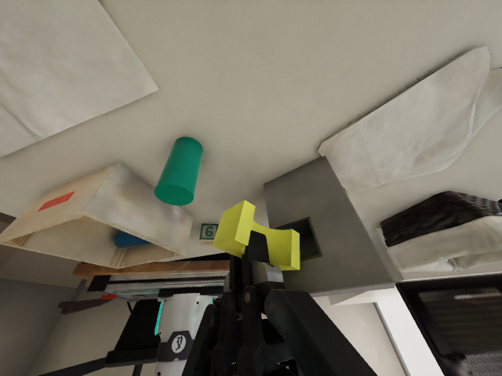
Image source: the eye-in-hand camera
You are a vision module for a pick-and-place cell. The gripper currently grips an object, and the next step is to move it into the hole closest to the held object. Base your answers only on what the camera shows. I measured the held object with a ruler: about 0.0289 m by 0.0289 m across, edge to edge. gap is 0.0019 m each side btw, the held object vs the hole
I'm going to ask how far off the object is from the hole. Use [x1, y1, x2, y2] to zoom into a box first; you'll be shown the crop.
[200, 210, 360, 370]
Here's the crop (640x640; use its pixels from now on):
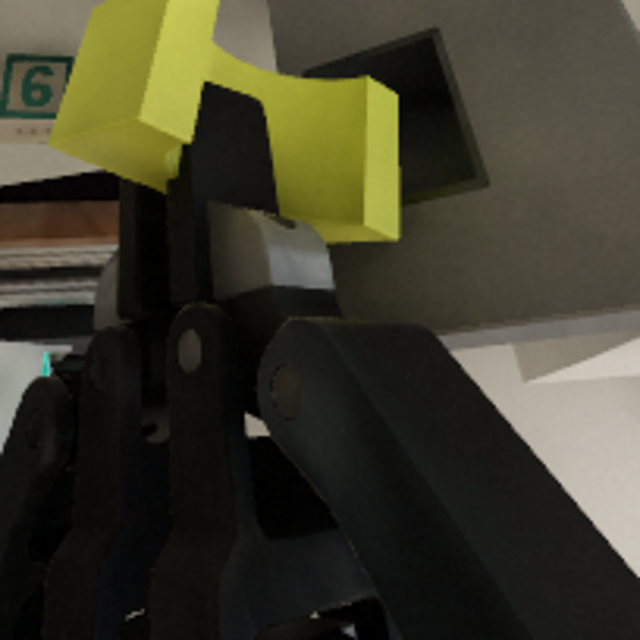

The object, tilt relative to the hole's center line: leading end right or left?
Right

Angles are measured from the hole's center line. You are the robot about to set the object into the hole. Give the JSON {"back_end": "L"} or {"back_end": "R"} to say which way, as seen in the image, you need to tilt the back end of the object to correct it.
{"back_end": "R"}

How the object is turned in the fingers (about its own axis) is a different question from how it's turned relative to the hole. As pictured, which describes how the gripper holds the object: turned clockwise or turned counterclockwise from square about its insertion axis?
It's held turned clockwise from square.

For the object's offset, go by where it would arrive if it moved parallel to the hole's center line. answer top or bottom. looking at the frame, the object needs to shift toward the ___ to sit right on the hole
top

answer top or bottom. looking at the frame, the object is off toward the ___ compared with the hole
bottom

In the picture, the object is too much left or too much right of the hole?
Too much left

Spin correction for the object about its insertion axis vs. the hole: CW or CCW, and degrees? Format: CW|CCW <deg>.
CCW 10.8

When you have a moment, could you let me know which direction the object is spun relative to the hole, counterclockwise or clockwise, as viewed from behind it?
Clockwise

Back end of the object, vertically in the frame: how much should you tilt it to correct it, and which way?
8.9°, down

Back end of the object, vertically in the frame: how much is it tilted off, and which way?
8.9°, up

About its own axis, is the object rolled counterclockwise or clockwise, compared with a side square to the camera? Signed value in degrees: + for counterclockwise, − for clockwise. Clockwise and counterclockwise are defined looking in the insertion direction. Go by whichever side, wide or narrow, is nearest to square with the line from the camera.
26.0

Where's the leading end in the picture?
(342, 170)

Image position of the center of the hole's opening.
(384, 121)

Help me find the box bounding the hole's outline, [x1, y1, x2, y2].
[310, 35, 477, 211]

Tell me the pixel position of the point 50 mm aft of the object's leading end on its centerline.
(159, 76)

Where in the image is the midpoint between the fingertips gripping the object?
(191, 105)

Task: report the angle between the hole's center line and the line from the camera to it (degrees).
26.0 deg

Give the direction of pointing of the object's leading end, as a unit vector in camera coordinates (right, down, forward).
[0.76, 0.51, 0.42]

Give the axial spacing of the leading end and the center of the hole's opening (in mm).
11.4 mm

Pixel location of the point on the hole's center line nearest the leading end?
(364, 107)

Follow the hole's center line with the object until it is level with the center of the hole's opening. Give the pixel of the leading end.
(364, 181)
